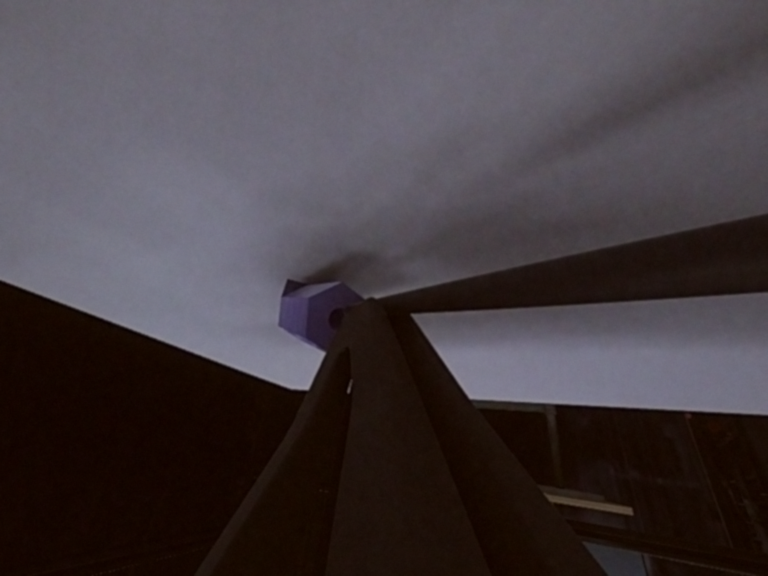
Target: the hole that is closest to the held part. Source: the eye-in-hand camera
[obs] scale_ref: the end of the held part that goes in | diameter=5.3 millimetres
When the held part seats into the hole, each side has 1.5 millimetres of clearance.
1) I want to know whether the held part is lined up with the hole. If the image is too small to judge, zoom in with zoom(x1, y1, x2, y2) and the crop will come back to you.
zoom(310, 260, 410, 360)
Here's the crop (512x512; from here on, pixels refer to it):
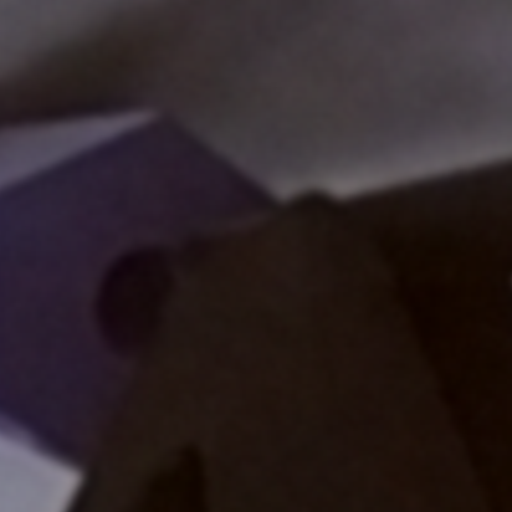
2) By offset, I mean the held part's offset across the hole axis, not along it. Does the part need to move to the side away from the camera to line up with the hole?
No
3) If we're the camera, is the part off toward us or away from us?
away from us
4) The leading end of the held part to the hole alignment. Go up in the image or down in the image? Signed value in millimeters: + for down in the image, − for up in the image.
+3.3
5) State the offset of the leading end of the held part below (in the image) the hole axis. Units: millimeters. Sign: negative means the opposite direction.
-3.3
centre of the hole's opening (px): [151, 304]
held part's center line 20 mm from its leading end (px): [328, 242]
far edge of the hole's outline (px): [206, 311]
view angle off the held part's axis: 23 degrees
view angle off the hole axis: 22 degrees
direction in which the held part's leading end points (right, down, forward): [-0.50, 0.12, 0.86]
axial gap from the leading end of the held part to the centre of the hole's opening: 0.4 mm
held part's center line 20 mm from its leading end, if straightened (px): [328, 276]
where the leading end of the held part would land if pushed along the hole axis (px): [190, 261]
